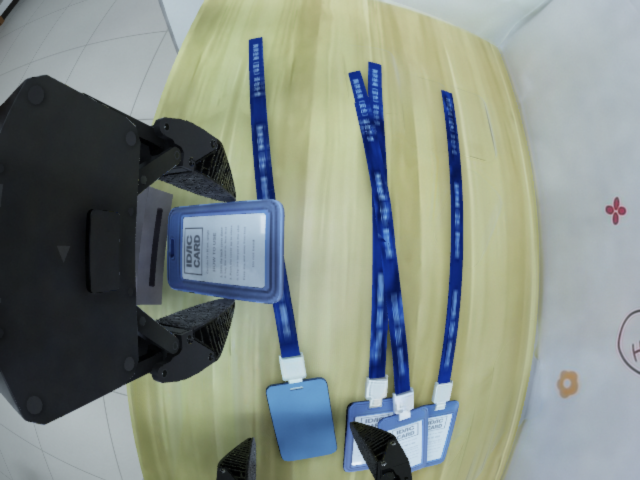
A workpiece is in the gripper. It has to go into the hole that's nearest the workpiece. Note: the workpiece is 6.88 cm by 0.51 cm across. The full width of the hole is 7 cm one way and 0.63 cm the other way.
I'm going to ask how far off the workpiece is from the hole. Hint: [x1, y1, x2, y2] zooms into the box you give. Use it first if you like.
[120, 160, 300, 340]
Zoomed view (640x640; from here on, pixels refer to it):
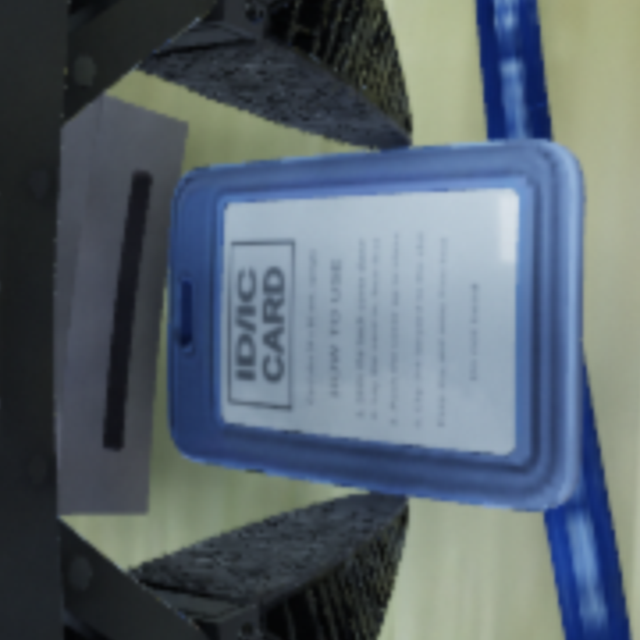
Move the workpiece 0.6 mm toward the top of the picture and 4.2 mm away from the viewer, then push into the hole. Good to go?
No. That move goes the wrong way. Tilt the workpiece's rear end 4° toward the viewer, pivoting on its leading end. Twist it 7° clockwise, as seen from its rear end. Shift the workpiece 0.6 mm toward the top of the picture and 4.2 mm toward the viewer. Then push it straight in.
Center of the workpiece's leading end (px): [173, 313]
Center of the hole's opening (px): [124, 309]
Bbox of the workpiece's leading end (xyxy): [166, 186, 185, 440]
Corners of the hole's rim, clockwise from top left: [133, 167], [153, 173], [122, 451], [102, 450]
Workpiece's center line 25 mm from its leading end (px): [242, 316]
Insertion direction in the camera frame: [-0.92, 0.00, 0.39]
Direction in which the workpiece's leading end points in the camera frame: [-0.94, -0.01, 0.33]
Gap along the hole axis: 15.7 mm
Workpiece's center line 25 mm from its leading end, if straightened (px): [236, 316]
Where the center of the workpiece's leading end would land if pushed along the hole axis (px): [138, 312]
